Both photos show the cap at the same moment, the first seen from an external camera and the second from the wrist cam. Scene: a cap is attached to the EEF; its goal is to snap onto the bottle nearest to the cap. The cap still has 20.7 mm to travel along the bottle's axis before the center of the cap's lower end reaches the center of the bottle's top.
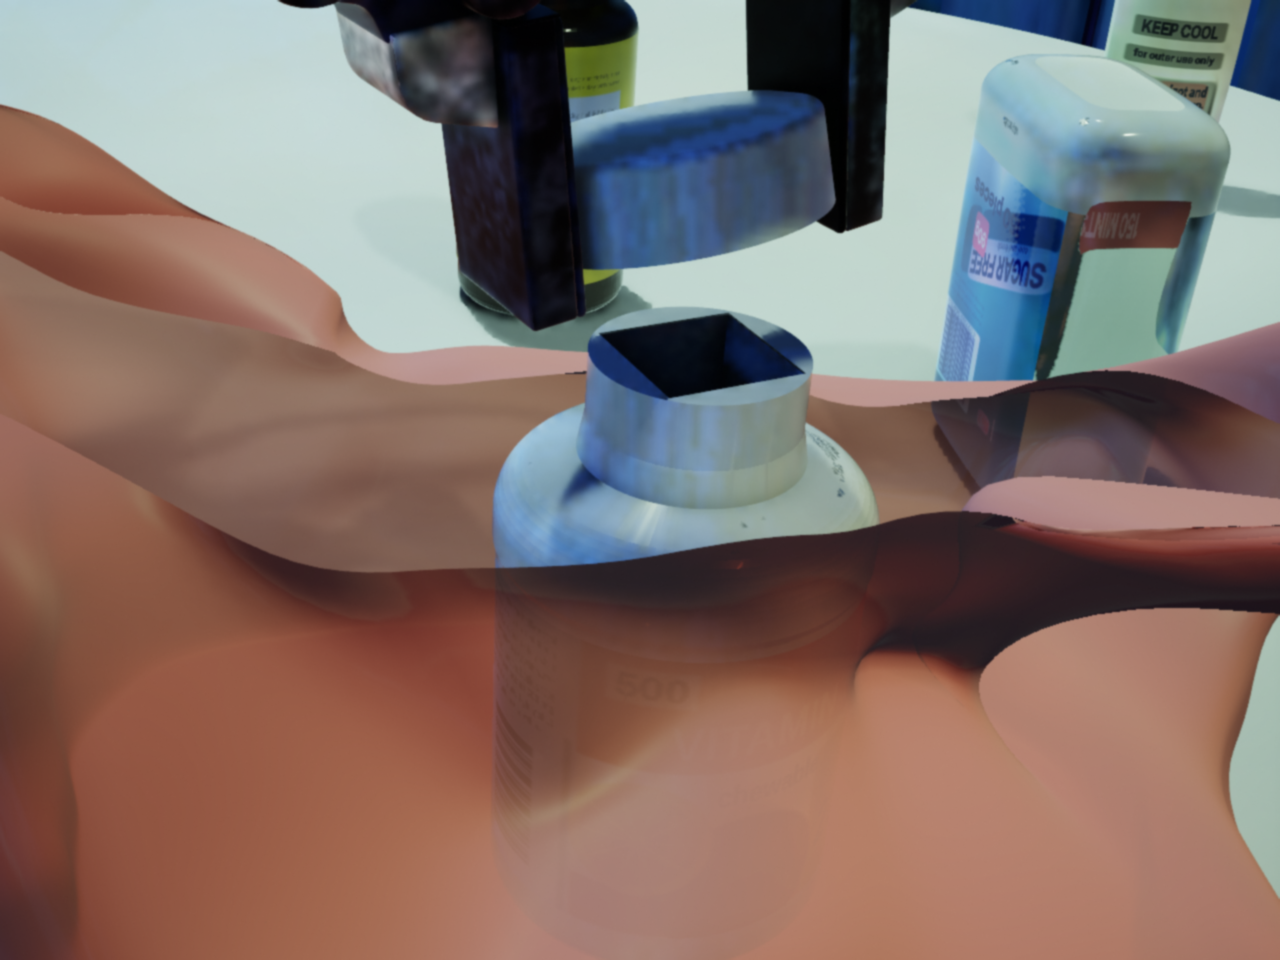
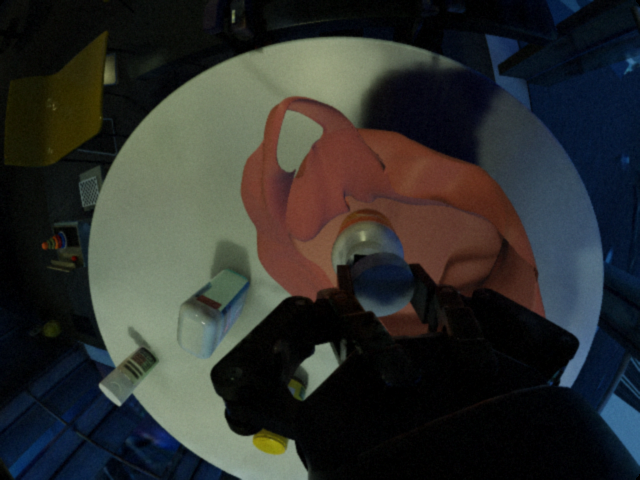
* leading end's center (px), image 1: [681, 221]
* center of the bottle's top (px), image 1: [700, 352]
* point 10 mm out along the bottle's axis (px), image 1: [706, 285]
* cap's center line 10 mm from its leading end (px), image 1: [668, 143]
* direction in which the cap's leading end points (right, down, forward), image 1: [0.17, 0.91, 0.39]
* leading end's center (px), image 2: [379, 280]
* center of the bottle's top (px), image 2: [368, 270]
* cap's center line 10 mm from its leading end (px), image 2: [382, 290]
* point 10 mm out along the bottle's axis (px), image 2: [368, 275]
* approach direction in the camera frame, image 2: [0.14, -0.27, 0.95]
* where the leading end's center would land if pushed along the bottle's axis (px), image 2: [377, 267]
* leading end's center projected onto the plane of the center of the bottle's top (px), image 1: [669, 366]

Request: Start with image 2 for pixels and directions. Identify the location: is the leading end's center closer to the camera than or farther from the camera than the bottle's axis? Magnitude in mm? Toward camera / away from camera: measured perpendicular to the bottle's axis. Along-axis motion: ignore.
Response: 1 mm closer

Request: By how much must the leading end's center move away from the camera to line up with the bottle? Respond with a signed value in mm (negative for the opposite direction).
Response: 1

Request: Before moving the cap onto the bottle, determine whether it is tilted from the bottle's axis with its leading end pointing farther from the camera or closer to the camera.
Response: closer

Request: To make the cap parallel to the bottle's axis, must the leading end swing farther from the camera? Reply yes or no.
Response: yes

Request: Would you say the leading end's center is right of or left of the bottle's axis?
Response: right

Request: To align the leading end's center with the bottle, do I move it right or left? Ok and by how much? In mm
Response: 6 mm left

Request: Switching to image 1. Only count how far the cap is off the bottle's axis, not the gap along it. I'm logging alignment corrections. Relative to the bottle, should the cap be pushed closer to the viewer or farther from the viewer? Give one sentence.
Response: It should be pushed farther from the viewer.

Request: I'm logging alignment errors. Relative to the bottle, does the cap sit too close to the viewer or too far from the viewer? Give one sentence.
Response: It sits too close to the viewer.
